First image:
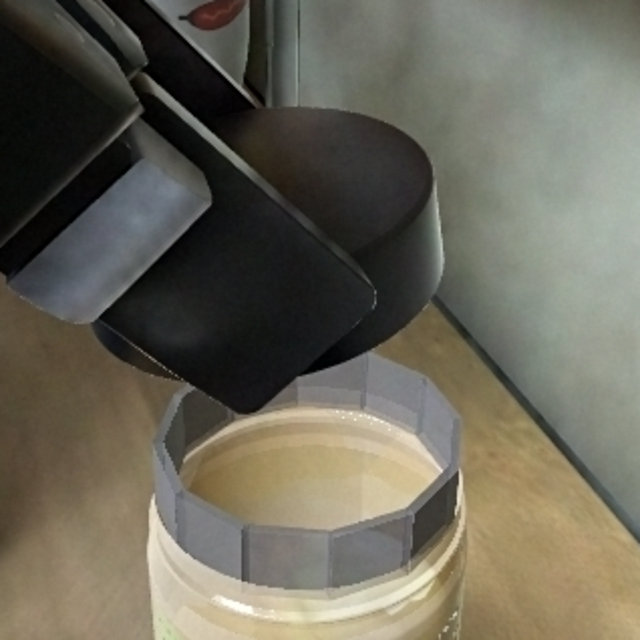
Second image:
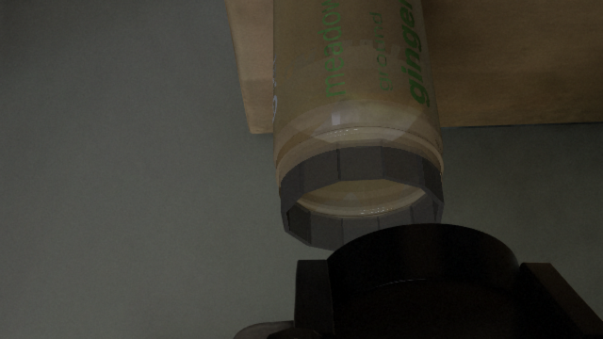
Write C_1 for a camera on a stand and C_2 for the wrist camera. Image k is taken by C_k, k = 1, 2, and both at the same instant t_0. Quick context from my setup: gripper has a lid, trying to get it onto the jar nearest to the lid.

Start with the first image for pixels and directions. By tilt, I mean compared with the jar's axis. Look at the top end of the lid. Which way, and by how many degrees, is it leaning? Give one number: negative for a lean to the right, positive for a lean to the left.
+8°
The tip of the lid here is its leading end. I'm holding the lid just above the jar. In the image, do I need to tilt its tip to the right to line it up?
No
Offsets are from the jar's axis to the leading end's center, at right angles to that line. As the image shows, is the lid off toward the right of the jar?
No
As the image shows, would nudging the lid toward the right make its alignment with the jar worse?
No
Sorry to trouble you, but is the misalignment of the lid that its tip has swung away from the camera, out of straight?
Yes
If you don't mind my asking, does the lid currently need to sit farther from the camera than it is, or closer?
closer
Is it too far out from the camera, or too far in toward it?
Too far out from the camera, 10 mm.
